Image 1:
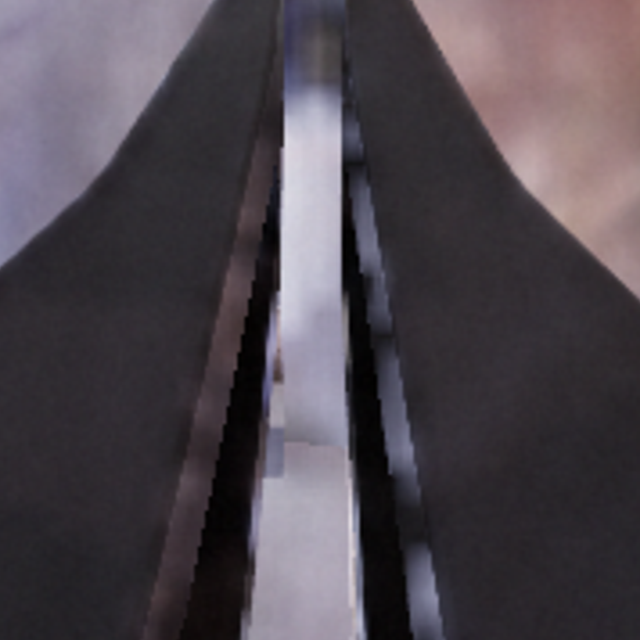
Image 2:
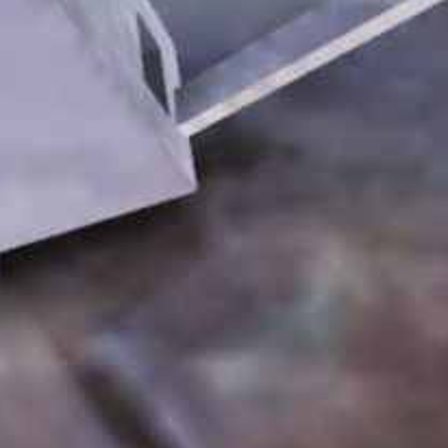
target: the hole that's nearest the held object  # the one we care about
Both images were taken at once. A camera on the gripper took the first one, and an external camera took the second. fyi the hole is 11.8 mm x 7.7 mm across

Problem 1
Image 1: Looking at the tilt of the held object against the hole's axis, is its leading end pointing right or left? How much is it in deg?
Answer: right, 1°

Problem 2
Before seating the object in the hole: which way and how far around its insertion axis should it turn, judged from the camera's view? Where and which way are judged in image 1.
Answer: counterclockwise 8°

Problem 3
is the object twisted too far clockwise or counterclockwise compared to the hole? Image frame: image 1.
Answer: clockwise

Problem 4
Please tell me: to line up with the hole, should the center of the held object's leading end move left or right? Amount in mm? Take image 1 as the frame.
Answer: left, 9 mm

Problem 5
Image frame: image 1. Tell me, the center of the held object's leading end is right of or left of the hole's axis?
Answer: right

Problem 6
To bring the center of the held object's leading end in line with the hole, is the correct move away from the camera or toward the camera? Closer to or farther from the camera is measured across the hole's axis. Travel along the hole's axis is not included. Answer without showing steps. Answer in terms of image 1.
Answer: away

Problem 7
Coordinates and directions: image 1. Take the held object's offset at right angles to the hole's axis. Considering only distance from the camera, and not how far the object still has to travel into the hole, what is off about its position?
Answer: It is too close to the camera

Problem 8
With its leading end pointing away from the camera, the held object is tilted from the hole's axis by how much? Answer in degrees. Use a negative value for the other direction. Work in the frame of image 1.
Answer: 13

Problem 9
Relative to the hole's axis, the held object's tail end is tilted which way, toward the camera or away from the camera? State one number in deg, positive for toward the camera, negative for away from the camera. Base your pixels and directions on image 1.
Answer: 13

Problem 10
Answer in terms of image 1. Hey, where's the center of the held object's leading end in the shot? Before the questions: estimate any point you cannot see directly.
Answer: (317, 436)

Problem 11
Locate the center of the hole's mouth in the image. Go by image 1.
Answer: (222, 450)

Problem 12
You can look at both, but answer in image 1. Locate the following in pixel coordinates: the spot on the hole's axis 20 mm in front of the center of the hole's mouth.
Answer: (218, 297)

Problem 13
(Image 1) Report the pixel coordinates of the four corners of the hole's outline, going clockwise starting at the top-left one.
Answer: (165, 423), (284, 426), (282, 477), (158, 474)

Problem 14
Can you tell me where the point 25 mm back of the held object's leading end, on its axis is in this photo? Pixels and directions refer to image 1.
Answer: (319, 280)

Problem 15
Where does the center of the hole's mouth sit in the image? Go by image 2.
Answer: (152, 63)

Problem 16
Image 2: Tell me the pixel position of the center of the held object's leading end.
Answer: (180, 112)

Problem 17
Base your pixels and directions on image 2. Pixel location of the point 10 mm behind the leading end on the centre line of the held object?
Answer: (257, 70)

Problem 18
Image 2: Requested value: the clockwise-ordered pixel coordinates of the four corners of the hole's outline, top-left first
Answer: (135, 8), (159, 47), (170, 118), (144, 81)

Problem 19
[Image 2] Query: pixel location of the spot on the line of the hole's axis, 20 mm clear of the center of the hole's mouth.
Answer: (314, 2)

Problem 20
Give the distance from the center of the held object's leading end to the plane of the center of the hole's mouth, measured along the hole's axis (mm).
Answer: 3 mm

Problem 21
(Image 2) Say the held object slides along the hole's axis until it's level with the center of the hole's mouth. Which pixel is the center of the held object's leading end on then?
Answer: (158, 120)

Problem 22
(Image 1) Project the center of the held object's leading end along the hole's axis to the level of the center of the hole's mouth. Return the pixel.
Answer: (317, 455)

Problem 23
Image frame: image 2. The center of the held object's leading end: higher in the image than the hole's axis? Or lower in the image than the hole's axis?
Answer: lower

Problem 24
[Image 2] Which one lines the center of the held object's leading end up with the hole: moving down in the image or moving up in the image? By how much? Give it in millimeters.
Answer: up, 6 mm
